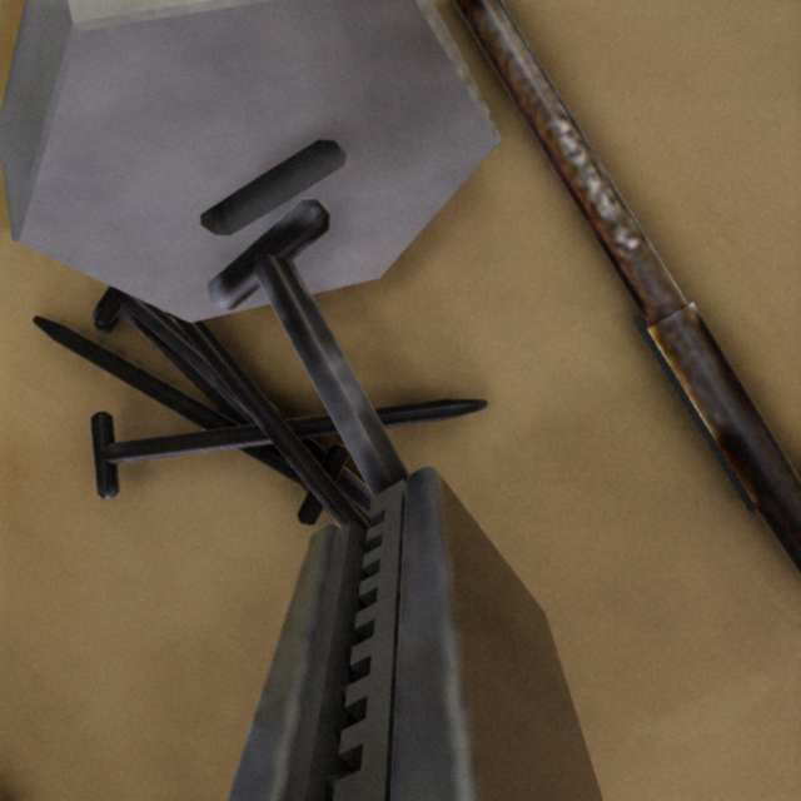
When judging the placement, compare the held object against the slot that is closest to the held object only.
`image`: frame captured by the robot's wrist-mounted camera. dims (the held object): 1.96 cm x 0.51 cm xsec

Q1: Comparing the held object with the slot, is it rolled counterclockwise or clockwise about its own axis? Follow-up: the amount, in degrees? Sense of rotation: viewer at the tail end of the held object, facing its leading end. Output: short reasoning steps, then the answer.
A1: Across its leading end, its midline runs from [209, 285] to [314, 191]
Matched to the slot, that would run from [201, 283] to [320, 194]
So it's rolled about 9° counterclockwise
Answer: 9° counterclockwise
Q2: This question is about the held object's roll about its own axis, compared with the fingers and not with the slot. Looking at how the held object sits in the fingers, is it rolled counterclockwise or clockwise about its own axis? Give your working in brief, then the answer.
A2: Across its leading end, its midline runs from [209, 285] to [314, 191]
Square in the fingers, that would run from [200, 283] to [321, 195]
So it's rolled about 10° counterclockwise
Answer: counterclockwise
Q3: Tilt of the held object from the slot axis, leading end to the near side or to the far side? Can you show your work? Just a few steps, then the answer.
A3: If it were straight, the held object would be seen about 54° from end-on
It's seen about 64° from end-on
Its tail end leans 64 - 54 = 10° to the far side, so its leading end points to the near side
Answer: near side
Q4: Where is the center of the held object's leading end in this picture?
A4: [259, 240]
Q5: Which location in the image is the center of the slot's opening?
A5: [272, 190]
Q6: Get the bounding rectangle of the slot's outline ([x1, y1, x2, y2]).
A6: [200, 140, 346, 235]
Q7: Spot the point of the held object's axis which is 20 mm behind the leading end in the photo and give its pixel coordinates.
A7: [332, 376]
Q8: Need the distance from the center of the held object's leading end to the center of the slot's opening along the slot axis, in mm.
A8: 6.9
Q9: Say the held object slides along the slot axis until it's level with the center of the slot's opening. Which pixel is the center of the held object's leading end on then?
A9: [246, 197]
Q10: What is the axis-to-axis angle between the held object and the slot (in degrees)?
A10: 14
